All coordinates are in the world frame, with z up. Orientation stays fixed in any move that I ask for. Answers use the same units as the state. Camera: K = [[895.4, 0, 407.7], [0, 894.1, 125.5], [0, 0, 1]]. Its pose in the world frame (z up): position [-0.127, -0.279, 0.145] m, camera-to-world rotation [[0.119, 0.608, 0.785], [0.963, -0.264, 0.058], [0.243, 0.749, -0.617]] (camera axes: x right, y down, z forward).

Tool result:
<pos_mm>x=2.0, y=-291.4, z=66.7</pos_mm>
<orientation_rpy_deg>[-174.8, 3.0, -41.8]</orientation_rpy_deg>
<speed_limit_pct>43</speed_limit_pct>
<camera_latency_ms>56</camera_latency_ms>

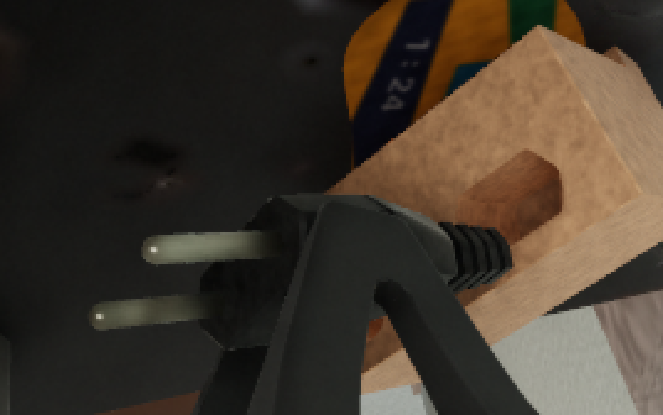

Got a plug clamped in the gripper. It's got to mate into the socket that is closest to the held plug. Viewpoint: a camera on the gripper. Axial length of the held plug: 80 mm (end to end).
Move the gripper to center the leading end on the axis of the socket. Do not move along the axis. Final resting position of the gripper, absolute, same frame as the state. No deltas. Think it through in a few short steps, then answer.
Now at x=2.0, y=-291.4, z=66.7
Move by x=-6.1, y=5.0, z=-7.2
x: 2.0 - 6.1 = -4.1
y: -291.4 + 5.0 = -286.4
z: 66.7 - 7.2 = 59.5
Final answer: x=-4.1, y=-286.4, z=59.5
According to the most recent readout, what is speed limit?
43%
